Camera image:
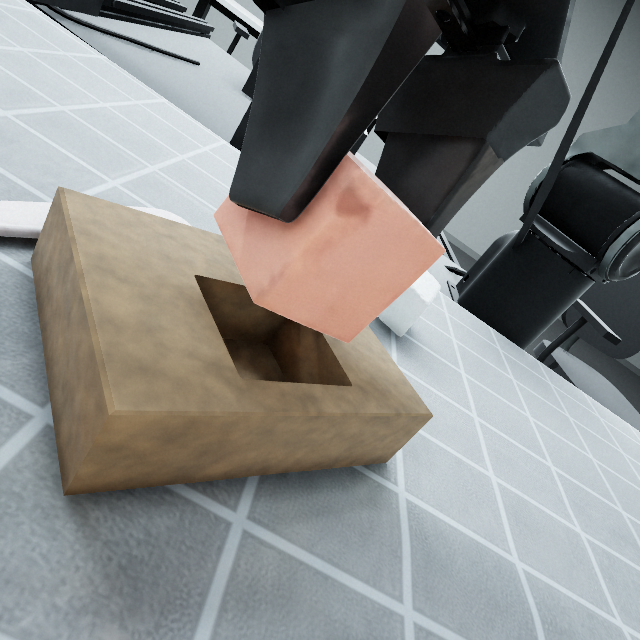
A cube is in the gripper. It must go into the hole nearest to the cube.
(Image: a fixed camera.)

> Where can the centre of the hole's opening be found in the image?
x=275, y=331
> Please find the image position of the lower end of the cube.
x=282, y=281
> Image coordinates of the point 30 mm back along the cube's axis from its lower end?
x=362, y=195
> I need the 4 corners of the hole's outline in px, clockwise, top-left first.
x=192, y=273, x=299, y=298, x=356, y=386, x=240, y=379
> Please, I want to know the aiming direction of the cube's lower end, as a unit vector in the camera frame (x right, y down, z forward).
[-0.67, 0.67, 0.31]
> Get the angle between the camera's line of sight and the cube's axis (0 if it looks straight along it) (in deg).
72°
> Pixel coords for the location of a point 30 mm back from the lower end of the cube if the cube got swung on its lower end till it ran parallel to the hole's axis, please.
x=347, y=185
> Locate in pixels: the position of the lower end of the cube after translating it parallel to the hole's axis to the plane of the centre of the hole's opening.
x=258, y=316
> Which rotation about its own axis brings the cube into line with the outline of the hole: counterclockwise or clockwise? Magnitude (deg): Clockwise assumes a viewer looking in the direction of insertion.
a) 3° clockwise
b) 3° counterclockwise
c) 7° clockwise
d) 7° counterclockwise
b
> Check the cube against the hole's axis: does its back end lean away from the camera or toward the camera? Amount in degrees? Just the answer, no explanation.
away, 6°
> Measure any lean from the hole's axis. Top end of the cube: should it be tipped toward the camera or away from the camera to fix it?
toward
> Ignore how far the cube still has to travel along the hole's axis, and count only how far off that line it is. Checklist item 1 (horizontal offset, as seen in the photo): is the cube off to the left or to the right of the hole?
Left
